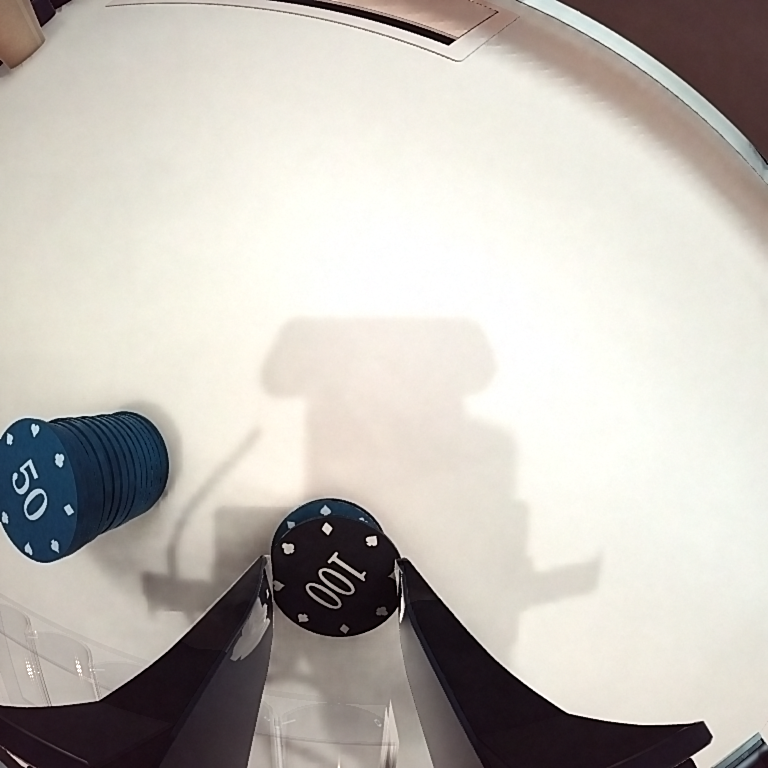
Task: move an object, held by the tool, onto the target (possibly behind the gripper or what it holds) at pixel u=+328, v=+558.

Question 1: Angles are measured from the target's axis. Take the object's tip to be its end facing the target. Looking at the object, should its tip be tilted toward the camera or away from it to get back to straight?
away
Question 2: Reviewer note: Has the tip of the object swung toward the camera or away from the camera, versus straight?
The tip has swung 6.4° toward the camera.
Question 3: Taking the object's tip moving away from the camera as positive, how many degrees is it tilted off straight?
-6.4°
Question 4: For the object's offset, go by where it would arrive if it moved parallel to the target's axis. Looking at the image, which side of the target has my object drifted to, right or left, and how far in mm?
Right, 3.5 mm
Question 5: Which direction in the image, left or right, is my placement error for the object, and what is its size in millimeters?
Right, 3.5 mm
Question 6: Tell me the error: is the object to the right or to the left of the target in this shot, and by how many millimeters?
To the right, 3.5 millimeters
